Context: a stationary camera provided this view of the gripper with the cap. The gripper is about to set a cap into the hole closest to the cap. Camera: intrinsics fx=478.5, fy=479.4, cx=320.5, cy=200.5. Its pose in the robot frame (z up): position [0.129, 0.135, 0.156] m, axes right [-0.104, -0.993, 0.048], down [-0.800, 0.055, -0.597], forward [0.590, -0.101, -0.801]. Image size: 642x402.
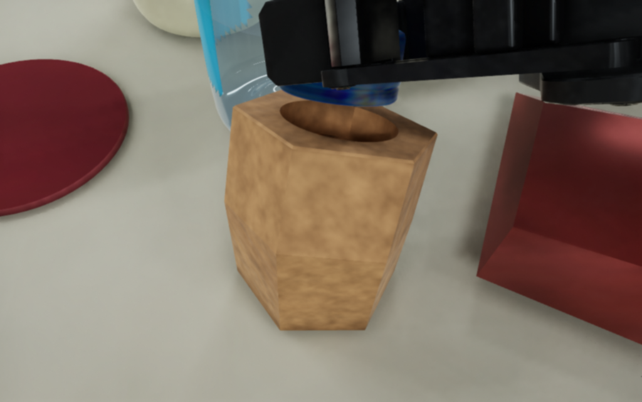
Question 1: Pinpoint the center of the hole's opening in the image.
[339, 119]
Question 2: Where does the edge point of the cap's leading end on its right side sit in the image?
[396, 99]
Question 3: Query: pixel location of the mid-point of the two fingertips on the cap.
[314, 43]
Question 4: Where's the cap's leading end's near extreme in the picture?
[334, 104]
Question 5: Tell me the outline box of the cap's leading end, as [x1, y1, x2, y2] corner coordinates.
[278, 80, 396, 107]
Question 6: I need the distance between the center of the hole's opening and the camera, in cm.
13.1 cm
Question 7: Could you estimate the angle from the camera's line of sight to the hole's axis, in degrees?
73 degrees
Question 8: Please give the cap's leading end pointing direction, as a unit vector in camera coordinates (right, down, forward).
[-0.11, 0.91, 0.40]
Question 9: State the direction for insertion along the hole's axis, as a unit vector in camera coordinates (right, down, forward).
[-0.17, 0.88, 0.45]
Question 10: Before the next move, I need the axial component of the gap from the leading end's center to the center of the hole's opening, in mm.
6.9 mm
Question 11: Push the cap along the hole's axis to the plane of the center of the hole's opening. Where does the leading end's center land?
[333, 117]
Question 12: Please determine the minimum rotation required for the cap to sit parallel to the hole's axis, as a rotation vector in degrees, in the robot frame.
[3, -4, -2]
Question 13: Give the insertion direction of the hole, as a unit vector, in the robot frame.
[-0.42, 0.17, -0.89]
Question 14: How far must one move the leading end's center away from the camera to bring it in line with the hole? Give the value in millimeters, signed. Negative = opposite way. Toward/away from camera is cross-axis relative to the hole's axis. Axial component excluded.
-0.5
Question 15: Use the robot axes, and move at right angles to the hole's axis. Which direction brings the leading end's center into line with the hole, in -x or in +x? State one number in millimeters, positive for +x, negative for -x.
-0.9
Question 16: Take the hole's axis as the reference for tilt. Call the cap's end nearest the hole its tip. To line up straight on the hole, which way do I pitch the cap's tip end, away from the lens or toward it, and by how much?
Away from the lens, 3°
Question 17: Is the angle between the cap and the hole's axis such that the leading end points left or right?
Right
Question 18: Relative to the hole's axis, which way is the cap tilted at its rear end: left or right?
Left
